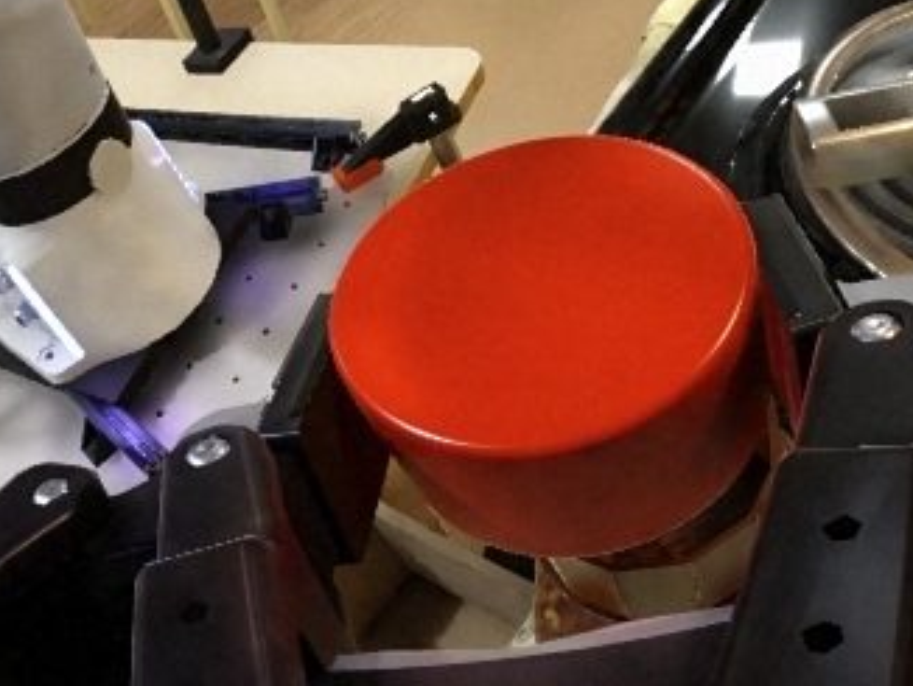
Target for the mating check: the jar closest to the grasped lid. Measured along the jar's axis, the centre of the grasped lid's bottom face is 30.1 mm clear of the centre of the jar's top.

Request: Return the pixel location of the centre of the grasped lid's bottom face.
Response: (579, 395)
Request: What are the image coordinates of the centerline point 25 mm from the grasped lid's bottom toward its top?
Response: (539, 288)
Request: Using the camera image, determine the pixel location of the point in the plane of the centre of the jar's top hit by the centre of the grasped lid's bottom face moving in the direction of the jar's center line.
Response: (613, 488)
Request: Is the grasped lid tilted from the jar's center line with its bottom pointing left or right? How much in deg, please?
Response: Right, 1°
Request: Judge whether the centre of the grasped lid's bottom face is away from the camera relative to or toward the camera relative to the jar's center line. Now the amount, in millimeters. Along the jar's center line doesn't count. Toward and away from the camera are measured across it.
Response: Toward, 6 mm
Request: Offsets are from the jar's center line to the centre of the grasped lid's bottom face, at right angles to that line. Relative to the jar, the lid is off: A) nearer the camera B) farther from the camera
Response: A
